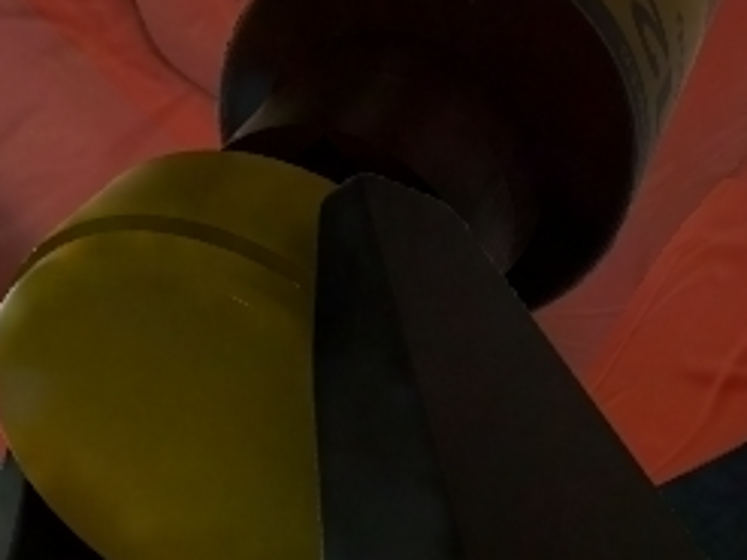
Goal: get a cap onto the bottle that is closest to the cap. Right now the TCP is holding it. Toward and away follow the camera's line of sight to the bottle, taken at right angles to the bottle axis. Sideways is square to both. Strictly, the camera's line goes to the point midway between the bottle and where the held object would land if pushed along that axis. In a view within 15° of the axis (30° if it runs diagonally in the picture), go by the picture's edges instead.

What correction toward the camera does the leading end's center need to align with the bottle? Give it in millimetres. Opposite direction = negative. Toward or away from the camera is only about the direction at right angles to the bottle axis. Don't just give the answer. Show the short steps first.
Leading end at (264, 353), bottle at (323, 269)
Gap along the axis ≈ 17.7 mm
Pushed straight on, it lands at (341, 248)
Its miss has a component of 27.0 px toward the camera
Scale that way ≈ 7.84 px/mm
Offset = 27.0 / 7.84 = 3.4 mm
Answer: -3.4

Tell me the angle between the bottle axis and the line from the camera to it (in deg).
41

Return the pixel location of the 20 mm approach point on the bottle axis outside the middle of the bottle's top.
(235, 389)
